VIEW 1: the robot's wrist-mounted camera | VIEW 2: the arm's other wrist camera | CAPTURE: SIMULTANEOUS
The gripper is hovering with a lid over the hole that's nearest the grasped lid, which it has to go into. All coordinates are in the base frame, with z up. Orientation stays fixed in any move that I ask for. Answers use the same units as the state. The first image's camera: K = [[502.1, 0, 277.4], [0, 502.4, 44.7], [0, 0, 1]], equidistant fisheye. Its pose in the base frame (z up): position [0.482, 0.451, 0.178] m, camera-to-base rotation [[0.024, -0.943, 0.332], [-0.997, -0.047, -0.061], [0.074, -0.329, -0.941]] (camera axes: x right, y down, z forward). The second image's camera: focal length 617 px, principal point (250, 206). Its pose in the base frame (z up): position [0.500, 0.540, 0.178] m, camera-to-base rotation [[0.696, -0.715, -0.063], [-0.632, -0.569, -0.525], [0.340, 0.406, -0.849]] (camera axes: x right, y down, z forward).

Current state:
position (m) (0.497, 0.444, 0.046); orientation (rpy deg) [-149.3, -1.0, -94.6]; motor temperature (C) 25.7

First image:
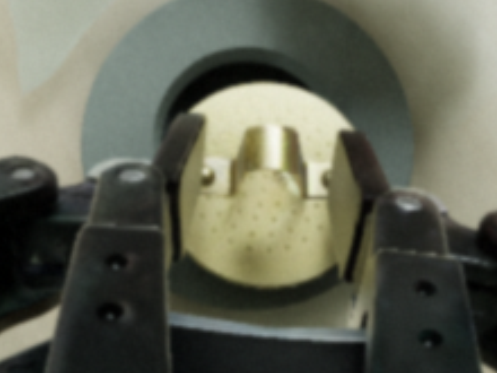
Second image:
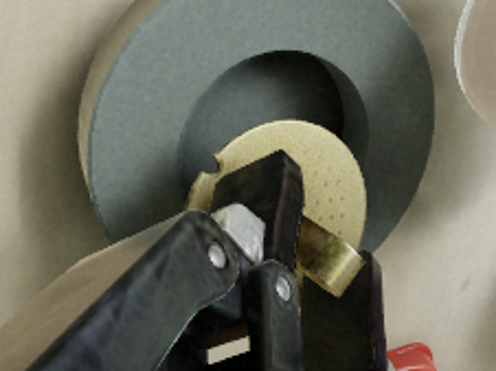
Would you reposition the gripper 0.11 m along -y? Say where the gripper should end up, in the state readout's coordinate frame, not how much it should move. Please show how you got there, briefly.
Now at (0.497, 0.444, 0.046)
Move by (0.000, -0.110, 0.000)
x: 0.497 + 0.000 = 0.497
y: 0.444 - 0.110 = 0.334
z: 0.046 + 0.000 = 0.046
Answer: (0.497, 0.334, 0.046)
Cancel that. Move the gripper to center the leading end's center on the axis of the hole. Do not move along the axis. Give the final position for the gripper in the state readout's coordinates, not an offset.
(0.512, 0.449, 0.046)
